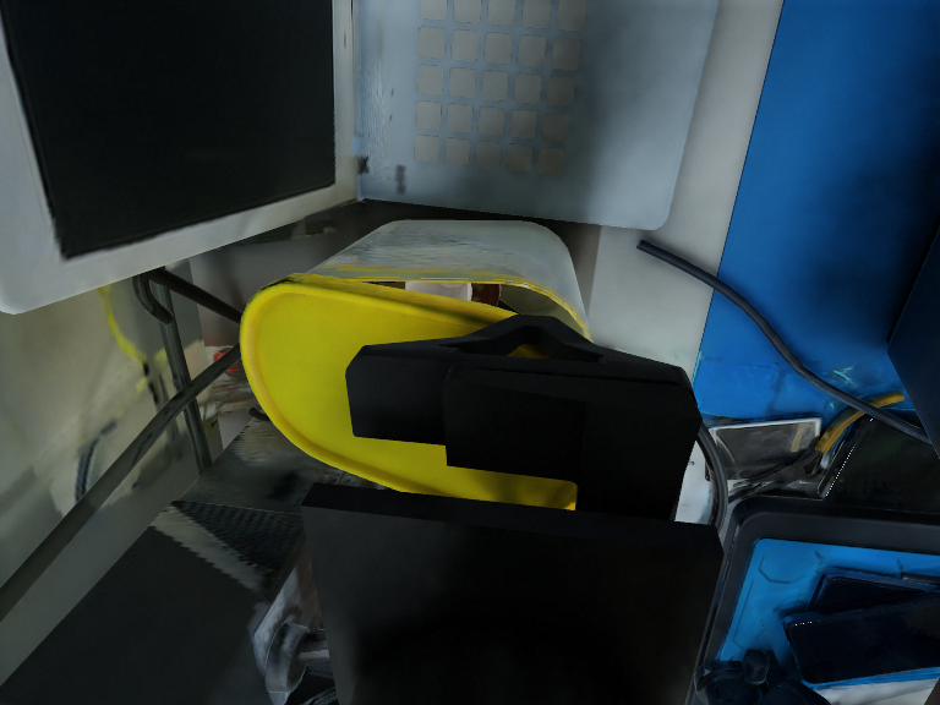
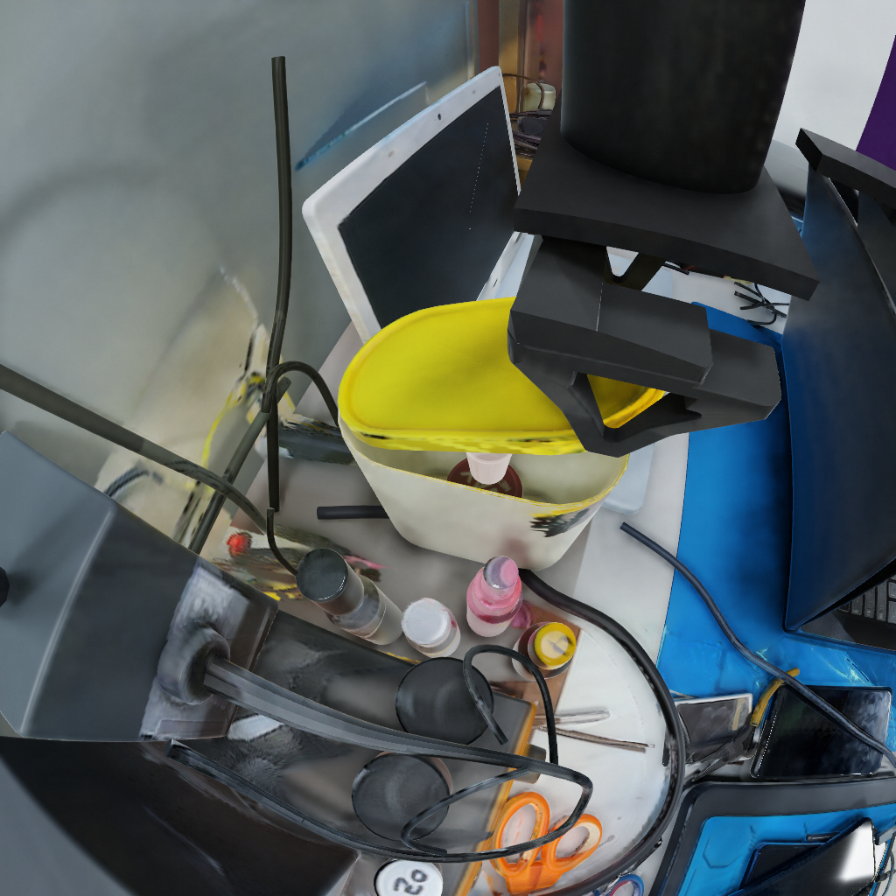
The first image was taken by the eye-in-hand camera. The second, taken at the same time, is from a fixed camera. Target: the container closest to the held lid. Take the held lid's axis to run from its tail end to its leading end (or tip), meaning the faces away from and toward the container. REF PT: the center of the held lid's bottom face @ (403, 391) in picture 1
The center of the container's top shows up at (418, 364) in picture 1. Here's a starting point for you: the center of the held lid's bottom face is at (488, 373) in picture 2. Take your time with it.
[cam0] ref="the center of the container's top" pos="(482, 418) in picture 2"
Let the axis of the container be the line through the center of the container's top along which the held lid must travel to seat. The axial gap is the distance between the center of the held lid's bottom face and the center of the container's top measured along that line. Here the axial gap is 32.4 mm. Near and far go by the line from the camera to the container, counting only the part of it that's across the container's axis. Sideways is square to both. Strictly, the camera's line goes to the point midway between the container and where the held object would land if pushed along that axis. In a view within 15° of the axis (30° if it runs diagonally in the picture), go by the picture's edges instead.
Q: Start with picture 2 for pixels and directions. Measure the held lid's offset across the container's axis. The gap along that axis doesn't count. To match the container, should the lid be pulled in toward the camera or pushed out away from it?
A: Pulled in

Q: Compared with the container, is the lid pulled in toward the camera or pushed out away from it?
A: Pushed out

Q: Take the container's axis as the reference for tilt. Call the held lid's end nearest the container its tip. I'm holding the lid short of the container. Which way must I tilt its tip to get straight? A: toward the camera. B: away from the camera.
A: B

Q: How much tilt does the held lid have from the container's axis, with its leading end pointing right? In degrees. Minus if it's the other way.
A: 20.0

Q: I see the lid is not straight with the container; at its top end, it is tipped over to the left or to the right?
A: It is tipped to the left.
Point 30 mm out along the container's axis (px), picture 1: (401, 397)
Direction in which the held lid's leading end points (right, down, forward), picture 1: [0.47, -0.40, 0.79]
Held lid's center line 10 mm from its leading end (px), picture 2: (481, 359)
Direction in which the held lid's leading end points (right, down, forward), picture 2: [0.39, 0.53, 0.75]
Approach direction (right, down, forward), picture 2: [0.05, 0.50, 0.86]
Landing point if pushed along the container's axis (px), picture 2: (487, 412)
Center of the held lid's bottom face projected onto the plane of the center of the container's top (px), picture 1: (421, 356)
